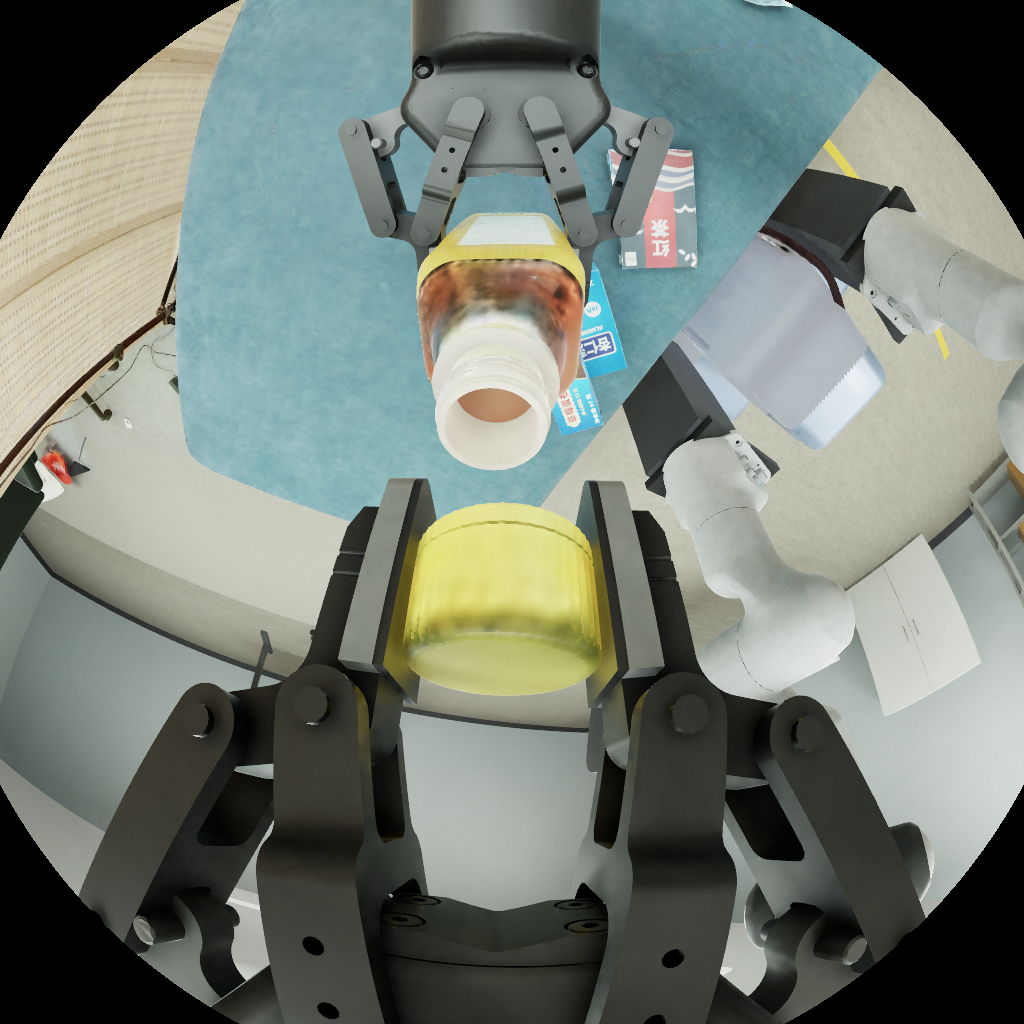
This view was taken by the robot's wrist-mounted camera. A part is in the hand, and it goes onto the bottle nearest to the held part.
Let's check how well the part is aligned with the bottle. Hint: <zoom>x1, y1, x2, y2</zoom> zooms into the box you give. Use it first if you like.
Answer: <zoom>270, 310, 740, 780</zoom>
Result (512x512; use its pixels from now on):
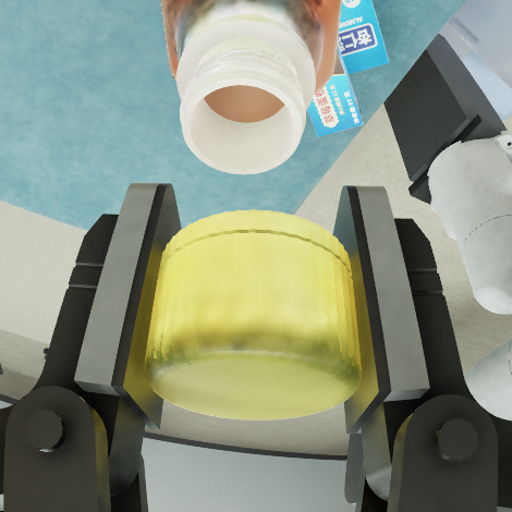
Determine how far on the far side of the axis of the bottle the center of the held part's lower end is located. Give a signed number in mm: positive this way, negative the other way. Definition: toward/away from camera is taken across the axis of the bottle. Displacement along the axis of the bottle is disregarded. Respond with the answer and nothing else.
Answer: 5.0
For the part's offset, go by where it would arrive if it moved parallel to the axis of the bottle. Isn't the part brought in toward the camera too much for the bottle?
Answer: No
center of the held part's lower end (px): (255, 270)
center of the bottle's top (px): (241, 130)
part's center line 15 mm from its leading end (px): (253, 354)
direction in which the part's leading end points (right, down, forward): [0.01, -0.75, 0.66]
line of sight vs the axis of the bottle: 37°
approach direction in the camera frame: [0.02, -0.75, 0.67]
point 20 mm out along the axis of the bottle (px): (235, 199)
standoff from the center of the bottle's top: 31.1 mm
